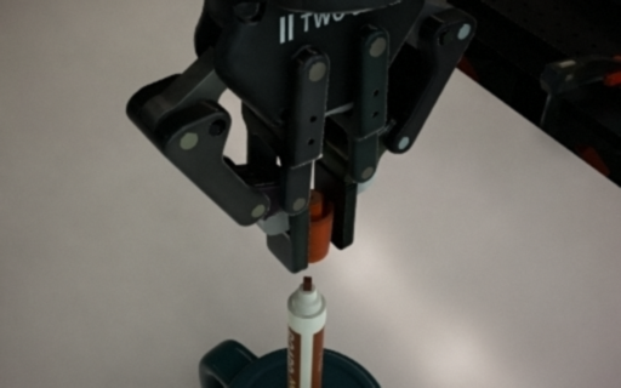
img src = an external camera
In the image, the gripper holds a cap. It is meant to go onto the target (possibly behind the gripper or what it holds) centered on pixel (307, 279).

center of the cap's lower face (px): (308, 247)
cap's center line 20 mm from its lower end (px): (309, 215)
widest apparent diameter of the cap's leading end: 42 px
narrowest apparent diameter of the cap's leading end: 32 px
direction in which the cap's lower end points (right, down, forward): [-0.03, 0.72, 0.69]
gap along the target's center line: 15.4 mm
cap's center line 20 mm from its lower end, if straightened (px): (309, 215)
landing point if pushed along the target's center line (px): (307, 271)
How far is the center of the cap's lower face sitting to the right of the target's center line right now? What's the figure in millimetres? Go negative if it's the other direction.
-0.2
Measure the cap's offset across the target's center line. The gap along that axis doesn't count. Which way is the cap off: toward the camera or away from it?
Away from the camera, 4.7 mm.
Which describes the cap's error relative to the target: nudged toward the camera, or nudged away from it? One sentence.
It's nudged away from the camera.
